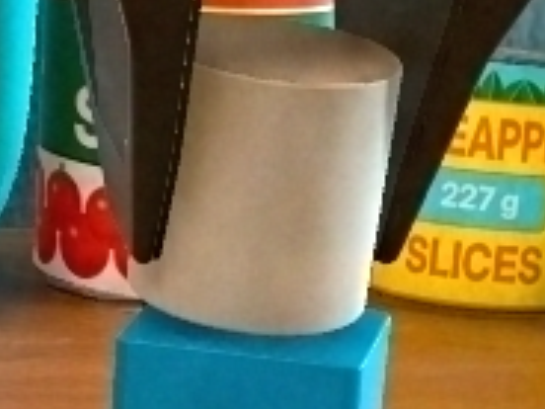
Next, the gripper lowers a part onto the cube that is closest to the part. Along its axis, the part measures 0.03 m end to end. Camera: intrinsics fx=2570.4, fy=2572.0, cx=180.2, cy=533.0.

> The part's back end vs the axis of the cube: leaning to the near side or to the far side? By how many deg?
near side, 7°
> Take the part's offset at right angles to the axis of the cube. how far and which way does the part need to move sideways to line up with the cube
2 mm right
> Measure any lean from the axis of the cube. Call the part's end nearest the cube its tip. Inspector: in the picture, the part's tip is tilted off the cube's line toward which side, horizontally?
Left
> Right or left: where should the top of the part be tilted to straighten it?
left
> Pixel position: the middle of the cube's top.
x=257, y=324
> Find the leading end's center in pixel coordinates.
x=245, y=292
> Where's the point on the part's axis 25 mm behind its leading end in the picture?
x=273, y=89
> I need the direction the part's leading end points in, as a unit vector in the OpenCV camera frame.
[-0.12, 0.90, 0.43]
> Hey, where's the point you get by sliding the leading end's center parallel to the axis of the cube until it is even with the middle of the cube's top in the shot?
x=243, y=317
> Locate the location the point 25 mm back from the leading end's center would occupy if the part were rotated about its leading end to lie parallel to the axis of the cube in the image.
x=262, y=82
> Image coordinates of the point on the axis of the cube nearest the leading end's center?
x=259, y=298
